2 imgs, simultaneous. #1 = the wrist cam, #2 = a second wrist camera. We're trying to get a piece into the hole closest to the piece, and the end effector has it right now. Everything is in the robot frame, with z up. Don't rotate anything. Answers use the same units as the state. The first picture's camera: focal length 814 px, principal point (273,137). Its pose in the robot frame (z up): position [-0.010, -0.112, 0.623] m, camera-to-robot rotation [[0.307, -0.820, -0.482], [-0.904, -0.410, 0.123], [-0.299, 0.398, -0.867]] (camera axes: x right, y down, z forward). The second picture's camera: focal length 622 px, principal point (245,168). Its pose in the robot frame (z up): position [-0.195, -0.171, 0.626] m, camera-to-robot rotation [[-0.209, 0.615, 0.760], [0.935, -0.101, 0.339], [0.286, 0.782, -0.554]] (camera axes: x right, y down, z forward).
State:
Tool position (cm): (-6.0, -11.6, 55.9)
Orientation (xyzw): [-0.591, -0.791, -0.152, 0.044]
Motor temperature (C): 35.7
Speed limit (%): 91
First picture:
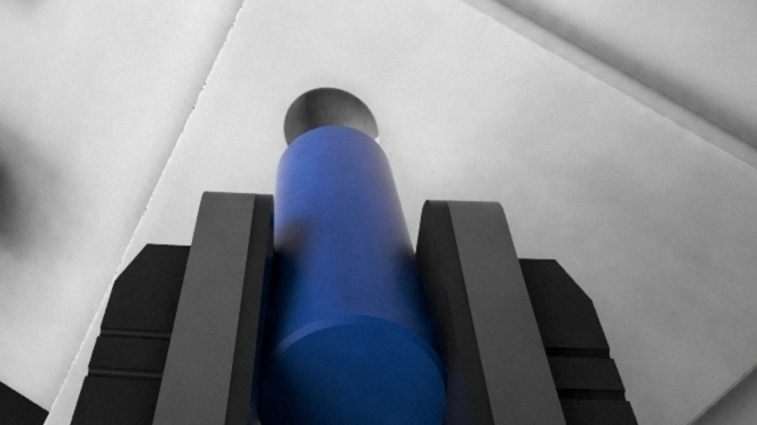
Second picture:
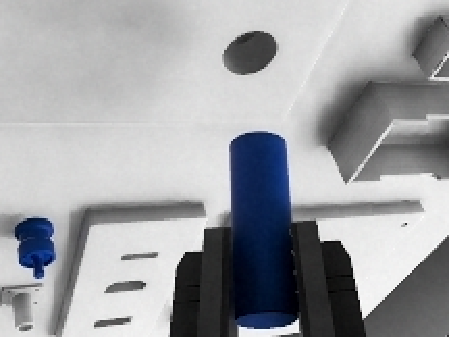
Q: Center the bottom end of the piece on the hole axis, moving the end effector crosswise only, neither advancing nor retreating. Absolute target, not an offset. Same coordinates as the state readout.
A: (-6.8, -11.1, 55.9)
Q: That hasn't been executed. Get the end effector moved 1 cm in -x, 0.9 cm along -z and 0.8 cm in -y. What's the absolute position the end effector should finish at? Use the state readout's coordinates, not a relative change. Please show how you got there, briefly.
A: Now at (-6.0, -11.6, 55.9)
Move by (-1.0, -0.8, -0.9)
x: -6.0 - 1.0 = -7.0
y: -11.6 - 0.8 = -12.4
z: 55.9 - 0.9 = 55.0
Final answer: (-7.0, -12.4, 55.0)
